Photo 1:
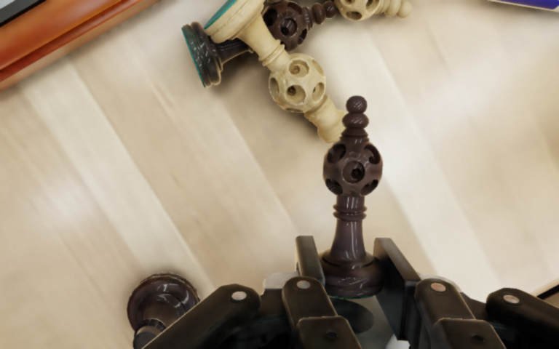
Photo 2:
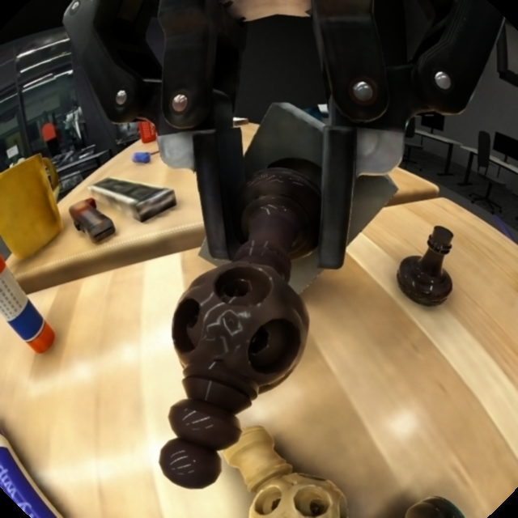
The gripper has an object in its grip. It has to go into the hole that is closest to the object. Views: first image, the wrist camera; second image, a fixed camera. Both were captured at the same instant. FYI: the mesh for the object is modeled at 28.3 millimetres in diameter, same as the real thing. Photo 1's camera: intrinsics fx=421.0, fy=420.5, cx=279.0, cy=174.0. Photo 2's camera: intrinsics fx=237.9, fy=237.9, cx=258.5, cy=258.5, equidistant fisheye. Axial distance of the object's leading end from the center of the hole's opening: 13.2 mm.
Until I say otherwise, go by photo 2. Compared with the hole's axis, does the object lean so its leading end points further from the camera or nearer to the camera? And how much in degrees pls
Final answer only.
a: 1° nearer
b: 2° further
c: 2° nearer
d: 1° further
b
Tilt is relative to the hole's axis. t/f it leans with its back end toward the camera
true
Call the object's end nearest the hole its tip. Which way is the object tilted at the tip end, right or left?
Left
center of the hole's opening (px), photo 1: (335, 314)
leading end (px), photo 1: (346, 282)
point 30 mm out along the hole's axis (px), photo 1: (342, 238)
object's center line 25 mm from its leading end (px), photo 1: (348, 218)
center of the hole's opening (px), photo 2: (295, 197)
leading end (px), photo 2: (280, 211)
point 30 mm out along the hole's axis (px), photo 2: (278, 244)
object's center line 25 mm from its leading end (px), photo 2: (265, 259)
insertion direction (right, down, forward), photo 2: [0.26, -0.60, 0.76]
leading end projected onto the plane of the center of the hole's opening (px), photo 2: (287, 195)
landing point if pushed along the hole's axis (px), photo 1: (342, 315)
